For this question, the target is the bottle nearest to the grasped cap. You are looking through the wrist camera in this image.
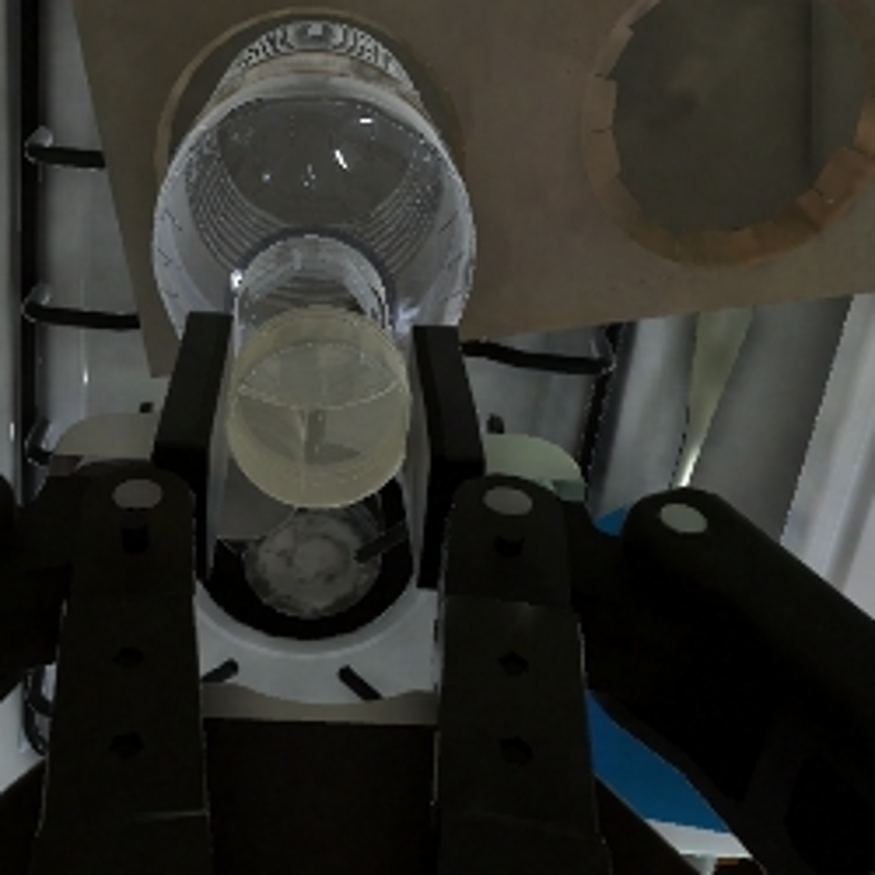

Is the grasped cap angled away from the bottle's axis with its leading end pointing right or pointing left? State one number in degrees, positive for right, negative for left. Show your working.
Leading end at (319, 391)
10 mm back along its center line: (319, 418)
If it were straight, that would be at (319, 420)
The difference has a component of 0.7 px right
At about 6.99 px/mm, that's 0.7 / 6.99 = 0.1 mm
Its rear end leans asin(0.1 / 10) = 1° that way, so its leading end points left
So: -1
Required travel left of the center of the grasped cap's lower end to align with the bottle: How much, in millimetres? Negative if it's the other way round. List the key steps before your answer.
Leading end at (319, 391), bottle at (310, 333)
Gap along the axis ≈ 4.3 mm
Pushed straight on, it lands at (319, 380)
Its miss has a component of 10.1 px right
Scale that way ≈ 6.46 px/mm
Offset = 10.1 / 6.46 = 1.6 mm
So: 1.6
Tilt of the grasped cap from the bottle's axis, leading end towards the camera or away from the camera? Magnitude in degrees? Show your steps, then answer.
If it were straight, the grasped cap would be seen about 24° from end-on
It's seen about 23° from end-on
Its rear end leans 24 - 23 = 1° towards the camera, so its leading end points away from the camera
So: away, 1°
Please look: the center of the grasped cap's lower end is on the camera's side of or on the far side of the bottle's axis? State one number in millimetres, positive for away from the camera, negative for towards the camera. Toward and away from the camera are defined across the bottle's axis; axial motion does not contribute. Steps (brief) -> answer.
Leading end at (319, 391), bottle at (310, 333)
Gap along the axis ≈ 4.3 mm
Pushed straight on, it lands at (319, 380)
Its miss has a component of 46.2 px away from the camera
Scale that way ≈ 5.98 px/mm
Offset = 46.2 / 5.98 = 7.7 mm
So: 7.7
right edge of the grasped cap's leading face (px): (410, 392)
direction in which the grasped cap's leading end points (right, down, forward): [-0.02, -0.32, 0.95]
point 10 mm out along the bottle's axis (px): (309, 358)
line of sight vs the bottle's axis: 21°
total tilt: 1°
